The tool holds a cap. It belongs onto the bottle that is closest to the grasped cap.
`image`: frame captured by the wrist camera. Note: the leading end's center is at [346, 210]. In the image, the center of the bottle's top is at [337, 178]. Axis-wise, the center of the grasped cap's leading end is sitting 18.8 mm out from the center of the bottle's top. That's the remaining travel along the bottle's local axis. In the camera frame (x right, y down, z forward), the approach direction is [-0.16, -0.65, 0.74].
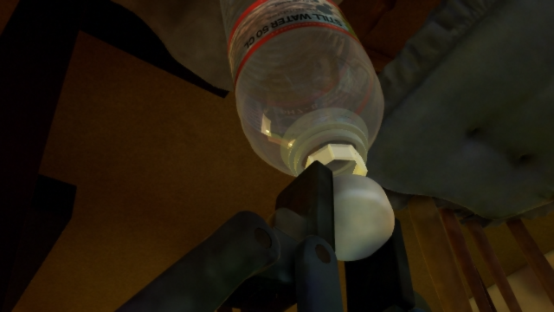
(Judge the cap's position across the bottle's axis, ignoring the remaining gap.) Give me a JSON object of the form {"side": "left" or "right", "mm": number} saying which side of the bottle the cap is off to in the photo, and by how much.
{"side": "left", "mm": 1}
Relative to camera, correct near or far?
Far
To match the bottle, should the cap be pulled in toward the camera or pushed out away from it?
Pushed out
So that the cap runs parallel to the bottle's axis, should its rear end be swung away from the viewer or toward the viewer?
Away
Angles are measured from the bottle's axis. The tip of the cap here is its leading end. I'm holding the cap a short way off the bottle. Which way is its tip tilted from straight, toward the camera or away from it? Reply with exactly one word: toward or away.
away
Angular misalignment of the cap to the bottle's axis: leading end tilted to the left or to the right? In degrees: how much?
0°
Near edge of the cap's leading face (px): [334, 176]
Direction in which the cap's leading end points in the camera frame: [-0.07, -0.45, 0.89]
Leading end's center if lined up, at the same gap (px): [351, 216]
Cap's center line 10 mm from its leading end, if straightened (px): [354, 233]
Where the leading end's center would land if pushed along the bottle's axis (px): [332, 172]
